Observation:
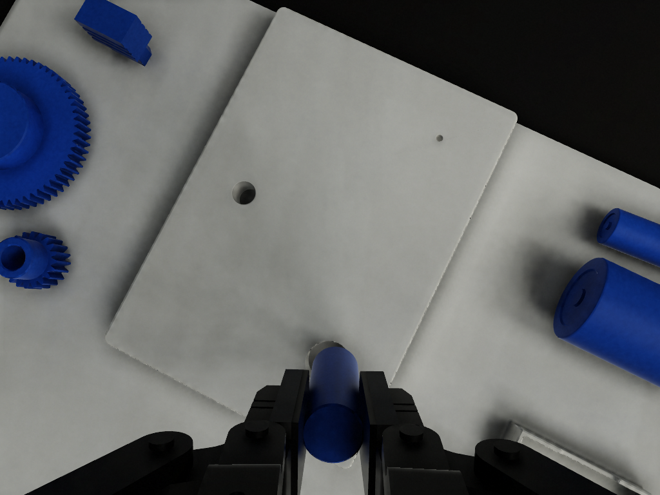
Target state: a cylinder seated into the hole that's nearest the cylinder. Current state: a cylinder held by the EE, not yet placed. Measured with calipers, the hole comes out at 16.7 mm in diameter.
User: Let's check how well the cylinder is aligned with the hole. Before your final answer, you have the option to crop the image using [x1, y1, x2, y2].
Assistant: [260, 290, 410, 440]
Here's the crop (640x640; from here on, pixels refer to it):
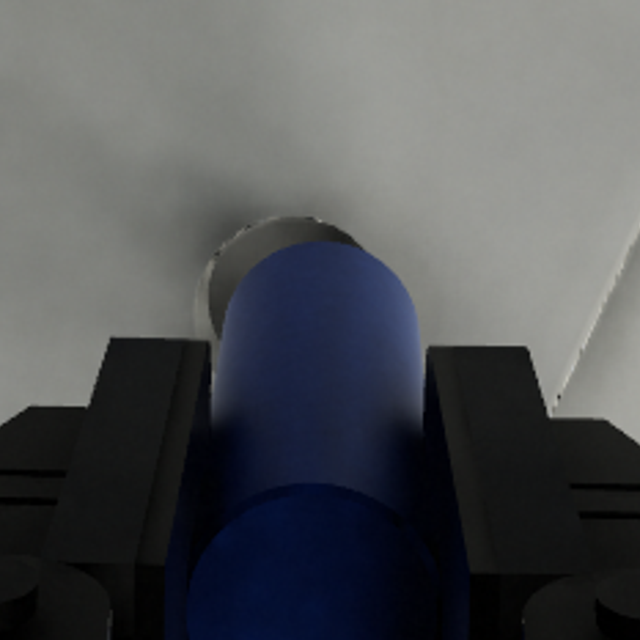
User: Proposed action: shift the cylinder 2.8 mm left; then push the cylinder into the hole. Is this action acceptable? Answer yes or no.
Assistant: No. Swing the cylinder's rear end 12° up in the image, pivoting on its leading end. Then make that move, and guide it straight in.
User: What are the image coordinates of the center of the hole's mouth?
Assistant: [292, 314]
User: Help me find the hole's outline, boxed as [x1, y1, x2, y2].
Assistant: [196, 216, 388, 412]
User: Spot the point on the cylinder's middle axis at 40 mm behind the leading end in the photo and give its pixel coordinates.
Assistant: [313, 548]
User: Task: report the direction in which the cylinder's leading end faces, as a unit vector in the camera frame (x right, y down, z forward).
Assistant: [0.02, -0.11, 0.99]
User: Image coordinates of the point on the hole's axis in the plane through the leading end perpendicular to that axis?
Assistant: [286, 331]
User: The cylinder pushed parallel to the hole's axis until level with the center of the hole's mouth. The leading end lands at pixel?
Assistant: [324, 317]
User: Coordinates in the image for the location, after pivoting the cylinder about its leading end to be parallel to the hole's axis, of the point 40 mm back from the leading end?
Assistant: [306, 413]
